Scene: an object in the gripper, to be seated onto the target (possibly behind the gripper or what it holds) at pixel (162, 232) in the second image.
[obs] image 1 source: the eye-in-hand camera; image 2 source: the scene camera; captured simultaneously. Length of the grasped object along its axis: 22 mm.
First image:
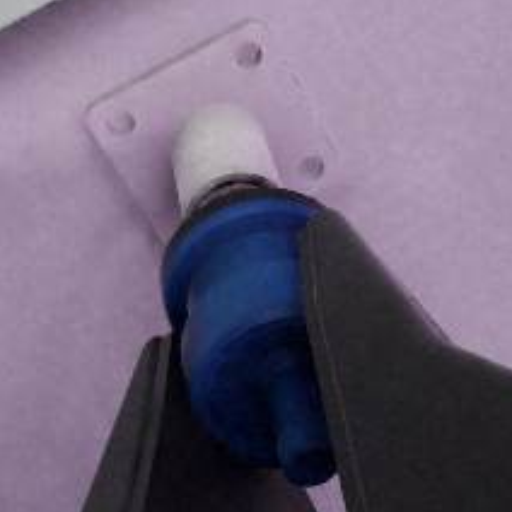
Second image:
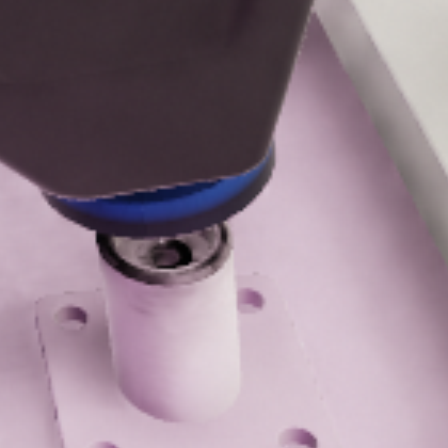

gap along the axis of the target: 7.0 mm
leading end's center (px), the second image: [151, 161]

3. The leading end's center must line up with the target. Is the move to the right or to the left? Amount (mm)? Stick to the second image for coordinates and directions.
right, 0.3 mm
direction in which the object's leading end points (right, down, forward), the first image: [-0.16, -0.47, 0.87]
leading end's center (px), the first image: [255, 268]
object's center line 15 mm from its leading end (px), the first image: [292, 395]
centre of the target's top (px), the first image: [238, 223]
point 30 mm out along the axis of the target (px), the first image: [300, 451]

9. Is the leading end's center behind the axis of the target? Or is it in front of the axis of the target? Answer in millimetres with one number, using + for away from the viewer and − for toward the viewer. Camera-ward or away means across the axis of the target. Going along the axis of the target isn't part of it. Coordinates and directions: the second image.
-0.4
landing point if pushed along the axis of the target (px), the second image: [159, 236]
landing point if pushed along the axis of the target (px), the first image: [243, 225]

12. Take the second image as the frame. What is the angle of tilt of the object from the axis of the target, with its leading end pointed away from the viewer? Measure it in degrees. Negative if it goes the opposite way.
-0.3

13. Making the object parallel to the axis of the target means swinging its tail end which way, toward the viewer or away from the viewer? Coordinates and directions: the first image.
toward
